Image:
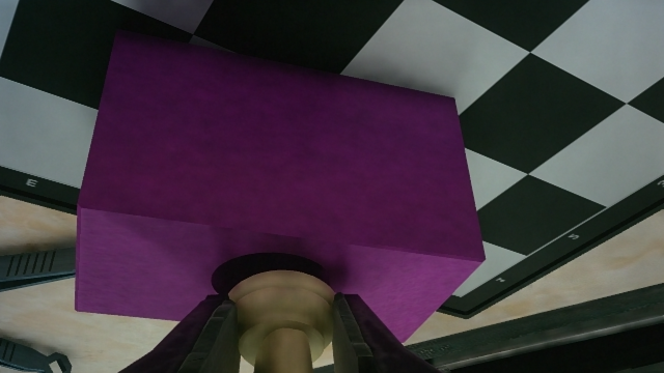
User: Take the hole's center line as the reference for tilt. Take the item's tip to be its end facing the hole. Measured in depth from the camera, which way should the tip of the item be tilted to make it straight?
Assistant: Toward the camera
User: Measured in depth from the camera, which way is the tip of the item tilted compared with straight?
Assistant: Away from the camera
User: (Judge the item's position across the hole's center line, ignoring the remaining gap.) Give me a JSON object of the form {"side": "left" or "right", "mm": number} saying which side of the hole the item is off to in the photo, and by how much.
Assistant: {"side": "right", "mm": 2.4}
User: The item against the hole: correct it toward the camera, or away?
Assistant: toward the camera
